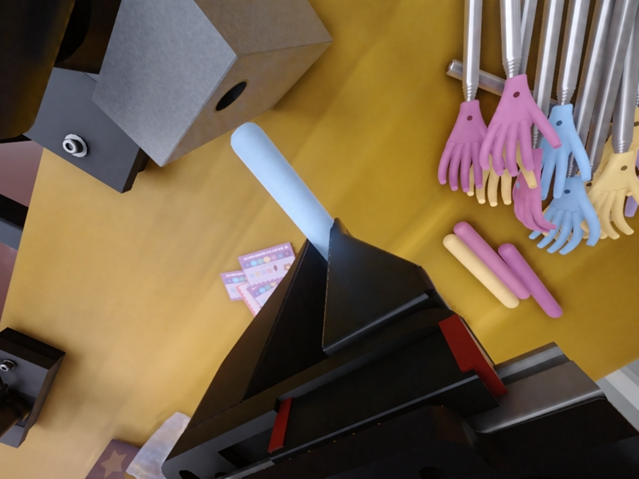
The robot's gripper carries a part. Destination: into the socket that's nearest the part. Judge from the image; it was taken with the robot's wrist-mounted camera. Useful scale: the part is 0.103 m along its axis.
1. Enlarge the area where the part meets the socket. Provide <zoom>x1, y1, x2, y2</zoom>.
<zoom>160, 30, 390, 260</zoom>
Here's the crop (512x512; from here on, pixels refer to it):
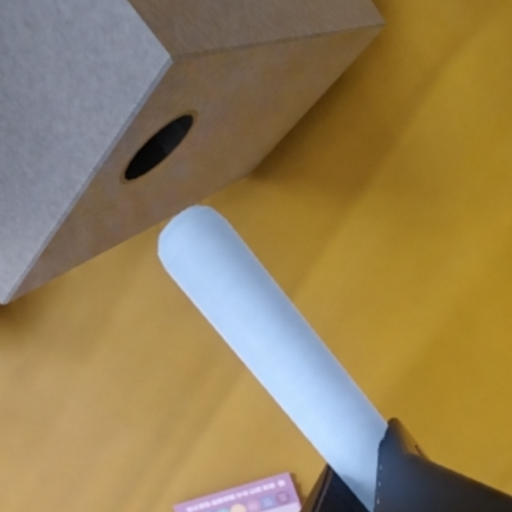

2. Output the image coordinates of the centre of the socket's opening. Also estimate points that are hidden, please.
[159, 148]

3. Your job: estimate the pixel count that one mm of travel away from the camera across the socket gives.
1.5

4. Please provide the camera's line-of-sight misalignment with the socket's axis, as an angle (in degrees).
76°

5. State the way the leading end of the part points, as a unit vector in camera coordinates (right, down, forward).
[-0.62, -0.74, -0.26]

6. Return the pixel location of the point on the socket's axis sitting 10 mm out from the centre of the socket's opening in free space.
[198, 195]

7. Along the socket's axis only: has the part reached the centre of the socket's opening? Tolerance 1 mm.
no

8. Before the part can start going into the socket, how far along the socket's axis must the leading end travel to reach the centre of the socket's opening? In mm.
12 mm

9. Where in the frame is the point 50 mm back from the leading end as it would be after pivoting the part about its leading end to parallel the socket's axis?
[359, 433]

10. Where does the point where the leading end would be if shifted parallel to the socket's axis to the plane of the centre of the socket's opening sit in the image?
[122, 157]

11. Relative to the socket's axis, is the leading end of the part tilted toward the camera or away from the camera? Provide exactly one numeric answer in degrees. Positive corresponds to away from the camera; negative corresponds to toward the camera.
3

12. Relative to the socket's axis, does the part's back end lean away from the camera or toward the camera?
toward

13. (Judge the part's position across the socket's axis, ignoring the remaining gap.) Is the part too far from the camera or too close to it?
Too close to the camera, by 11 mm.

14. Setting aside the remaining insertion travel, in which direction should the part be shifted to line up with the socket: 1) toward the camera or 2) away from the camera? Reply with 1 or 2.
2

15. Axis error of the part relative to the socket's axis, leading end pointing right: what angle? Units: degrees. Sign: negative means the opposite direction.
1

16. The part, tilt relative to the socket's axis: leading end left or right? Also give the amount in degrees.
right, 1°
